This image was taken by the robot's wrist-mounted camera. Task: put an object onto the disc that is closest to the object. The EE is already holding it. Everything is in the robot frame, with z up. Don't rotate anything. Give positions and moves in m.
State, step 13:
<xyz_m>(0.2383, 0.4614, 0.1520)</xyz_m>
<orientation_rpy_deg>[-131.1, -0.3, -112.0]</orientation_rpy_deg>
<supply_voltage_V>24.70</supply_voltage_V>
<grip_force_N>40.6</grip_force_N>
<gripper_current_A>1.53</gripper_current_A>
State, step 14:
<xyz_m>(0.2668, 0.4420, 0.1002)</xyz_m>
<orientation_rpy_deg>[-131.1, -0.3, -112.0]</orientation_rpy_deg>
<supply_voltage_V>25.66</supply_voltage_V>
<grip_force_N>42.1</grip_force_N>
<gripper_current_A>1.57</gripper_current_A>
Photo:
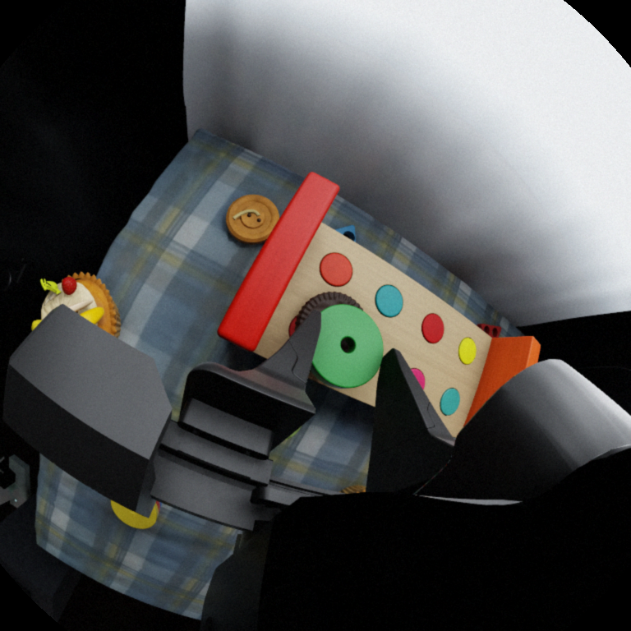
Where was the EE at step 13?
(0.2383, 0.4614, 0.1520)
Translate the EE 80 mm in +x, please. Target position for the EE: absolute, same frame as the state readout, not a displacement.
(0.3468, 0.4420, 0.1002)
